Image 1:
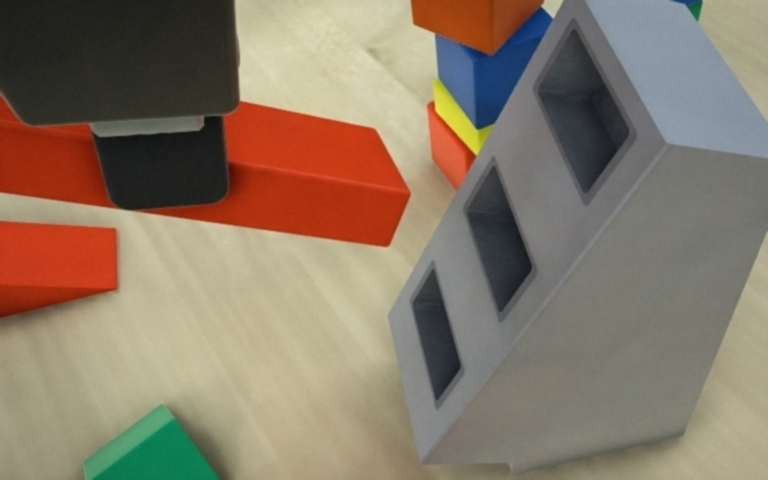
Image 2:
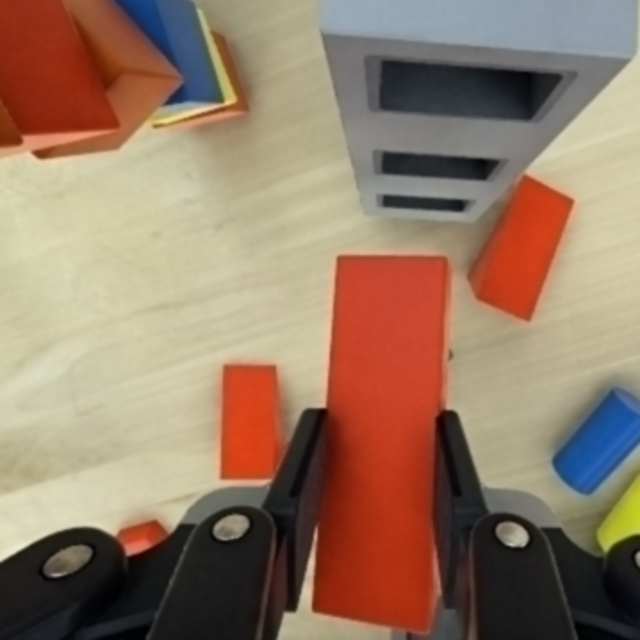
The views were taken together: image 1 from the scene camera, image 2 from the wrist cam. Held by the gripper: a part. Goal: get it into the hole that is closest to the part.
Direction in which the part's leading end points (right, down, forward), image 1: [0.90, 0.13, 0.41]
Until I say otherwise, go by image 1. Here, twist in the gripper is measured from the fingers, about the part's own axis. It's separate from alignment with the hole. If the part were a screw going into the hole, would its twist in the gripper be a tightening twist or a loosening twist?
It would be a loosening twist of 15 degrees.
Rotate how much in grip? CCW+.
-15°
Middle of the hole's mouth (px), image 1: (496, 237)
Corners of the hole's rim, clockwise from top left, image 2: (380, 151), (501, 160), (485, 180), (381, 173)
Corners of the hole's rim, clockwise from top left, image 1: (494, 163), (533, 268), (499, 314), (466, 211)
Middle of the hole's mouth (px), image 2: (437, 167)
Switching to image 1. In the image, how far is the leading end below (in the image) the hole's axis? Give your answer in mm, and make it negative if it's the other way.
-9.1
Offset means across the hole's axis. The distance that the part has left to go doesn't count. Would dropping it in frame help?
Yes
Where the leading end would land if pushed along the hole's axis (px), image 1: (489, 197)
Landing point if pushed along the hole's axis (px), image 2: (401, 161)
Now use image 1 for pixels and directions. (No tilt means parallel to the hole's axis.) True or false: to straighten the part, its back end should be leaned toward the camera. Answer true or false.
false
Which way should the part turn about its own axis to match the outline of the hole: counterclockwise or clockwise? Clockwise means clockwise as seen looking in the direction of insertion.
Clockwise
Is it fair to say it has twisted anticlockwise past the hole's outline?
Yes
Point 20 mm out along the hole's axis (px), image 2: (434, 238)
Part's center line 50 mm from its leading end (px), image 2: (385, 449)
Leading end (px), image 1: (383, 186)
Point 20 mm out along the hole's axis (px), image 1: (417, 230)
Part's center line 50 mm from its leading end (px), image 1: (157, 146)
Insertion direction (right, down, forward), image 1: [0.93, 0.08, 0.36]
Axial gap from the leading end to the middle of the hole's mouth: 27.2 mm
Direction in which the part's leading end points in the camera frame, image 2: [0.05, -0.99, 0.10]
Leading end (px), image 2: (396, 260)
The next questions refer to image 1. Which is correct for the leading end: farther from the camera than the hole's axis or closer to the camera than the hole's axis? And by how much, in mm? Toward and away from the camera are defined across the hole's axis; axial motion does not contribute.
Farther, 5.4 mm
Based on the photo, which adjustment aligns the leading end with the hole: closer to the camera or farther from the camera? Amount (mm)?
Closer, 5.4 mm
